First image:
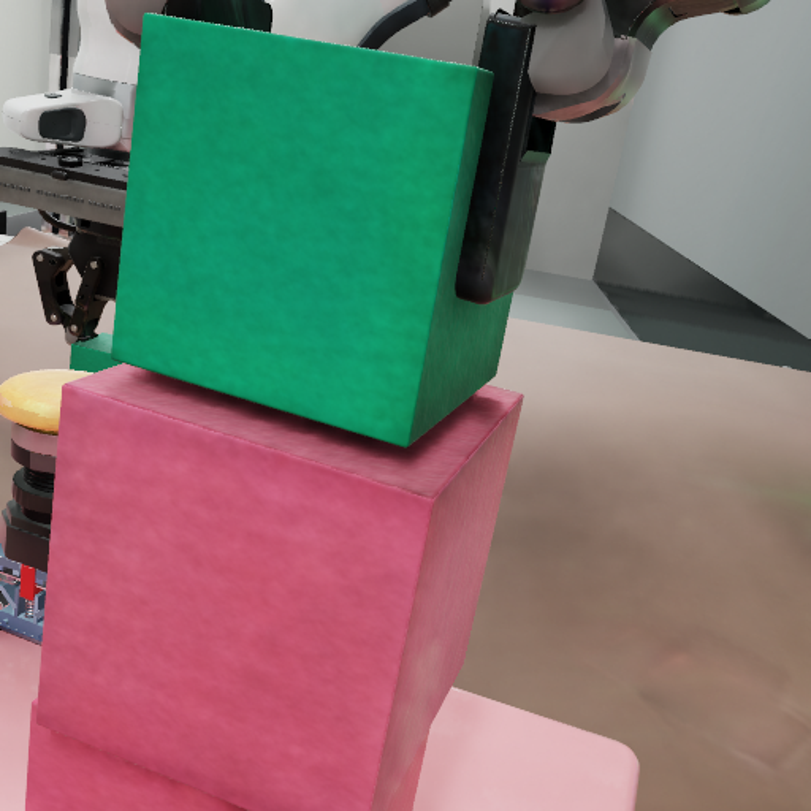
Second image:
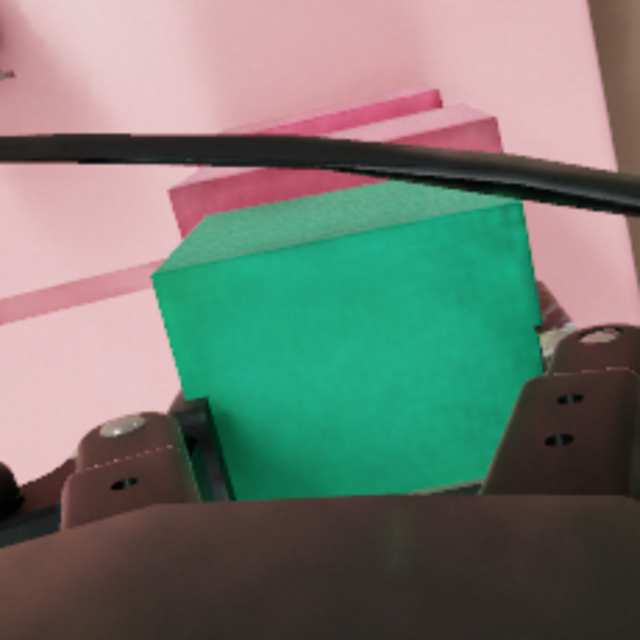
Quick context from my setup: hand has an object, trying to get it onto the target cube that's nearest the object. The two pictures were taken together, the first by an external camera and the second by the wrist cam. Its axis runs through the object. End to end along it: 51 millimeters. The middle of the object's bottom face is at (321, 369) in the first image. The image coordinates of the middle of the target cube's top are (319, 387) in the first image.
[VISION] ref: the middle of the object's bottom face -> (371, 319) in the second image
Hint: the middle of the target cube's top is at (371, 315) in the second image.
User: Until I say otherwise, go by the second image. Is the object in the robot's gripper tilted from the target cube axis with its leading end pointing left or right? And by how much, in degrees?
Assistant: Left, 1°
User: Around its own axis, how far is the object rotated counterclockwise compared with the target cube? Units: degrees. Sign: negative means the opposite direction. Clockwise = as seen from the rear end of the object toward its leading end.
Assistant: -2
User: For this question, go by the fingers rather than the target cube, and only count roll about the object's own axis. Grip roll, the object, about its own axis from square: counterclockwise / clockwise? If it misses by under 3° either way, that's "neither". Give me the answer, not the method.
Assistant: neither
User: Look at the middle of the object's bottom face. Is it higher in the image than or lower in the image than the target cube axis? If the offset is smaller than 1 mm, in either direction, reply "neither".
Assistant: neither
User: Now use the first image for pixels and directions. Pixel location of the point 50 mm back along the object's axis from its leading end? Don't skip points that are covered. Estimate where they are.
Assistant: (369, 58)
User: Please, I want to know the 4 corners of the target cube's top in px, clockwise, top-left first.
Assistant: (52, 383), (245, 319), (527, 390), (434, 494)
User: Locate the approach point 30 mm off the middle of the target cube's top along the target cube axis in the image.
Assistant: (345, 211)
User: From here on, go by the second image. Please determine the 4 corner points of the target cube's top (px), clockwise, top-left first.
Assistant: (164, 189), (498, 114), (558, 428), (255, 496)
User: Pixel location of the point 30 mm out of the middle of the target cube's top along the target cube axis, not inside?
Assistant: (372, 361)
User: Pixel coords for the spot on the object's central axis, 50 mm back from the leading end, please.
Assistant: (376, 412)
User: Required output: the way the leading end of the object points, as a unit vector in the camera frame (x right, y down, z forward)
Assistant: [-0.09, -0.29, 0.95]
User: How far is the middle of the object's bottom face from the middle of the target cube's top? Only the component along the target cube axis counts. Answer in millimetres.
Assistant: 3.3 mm
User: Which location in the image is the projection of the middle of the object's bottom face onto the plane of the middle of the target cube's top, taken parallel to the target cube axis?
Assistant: (371, 315)
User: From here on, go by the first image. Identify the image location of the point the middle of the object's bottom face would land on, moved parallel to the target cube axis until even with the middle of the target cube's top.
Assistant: (318, 387)
